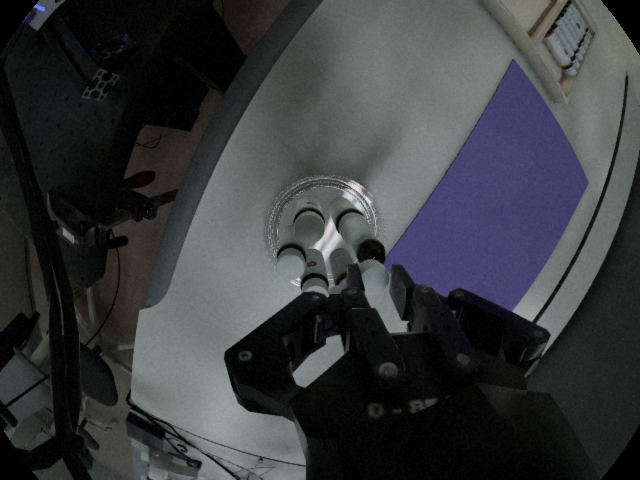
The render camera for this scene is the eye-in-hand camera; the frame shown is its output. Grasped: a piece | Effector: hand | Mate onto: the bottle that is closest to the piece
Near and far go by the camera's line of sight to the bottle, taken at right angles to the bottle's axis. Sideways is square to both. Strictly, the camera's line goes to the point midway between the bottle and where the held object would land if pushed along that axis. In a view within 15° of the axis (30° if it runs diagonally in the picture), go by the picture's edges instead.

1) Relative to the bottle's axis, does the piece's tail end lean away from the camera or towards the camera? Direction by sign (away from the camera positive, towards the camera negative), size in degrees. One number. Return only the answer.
-1
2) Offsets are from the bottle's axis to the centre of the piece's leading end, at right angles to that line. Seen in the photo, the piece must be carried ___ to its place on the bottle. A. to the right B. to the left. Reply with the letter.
A
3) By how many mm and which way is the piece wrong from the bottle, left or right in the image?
8.5 mm left
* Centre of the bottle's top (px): [374, 258]
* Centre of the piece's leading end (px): [369, 272]
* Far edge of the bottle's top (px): [379, 267]
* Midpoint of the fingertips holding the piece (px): [372, 276]
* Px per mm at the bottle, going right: 1.3
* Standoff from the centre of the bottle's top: 0.0207 m
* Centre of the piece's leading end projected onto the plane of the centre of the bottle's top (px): [363, 261]
